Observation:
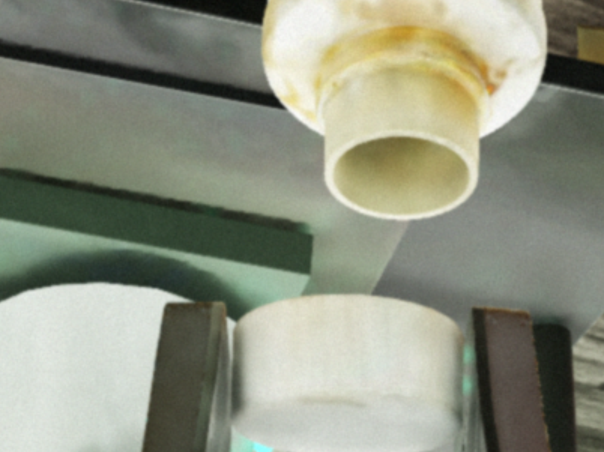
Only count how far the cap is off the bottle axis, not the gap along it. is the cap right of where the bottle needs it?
no
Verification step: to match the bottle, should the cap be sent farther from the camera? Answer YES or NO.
YES
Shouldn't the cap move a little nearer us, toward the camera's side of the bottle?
No
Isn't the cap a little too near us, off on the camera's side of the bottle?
Yes
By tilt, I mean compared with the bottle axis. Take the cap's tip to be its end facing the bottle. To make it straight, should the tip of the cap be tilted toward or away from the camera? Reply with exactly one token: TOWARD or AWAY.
AWAY
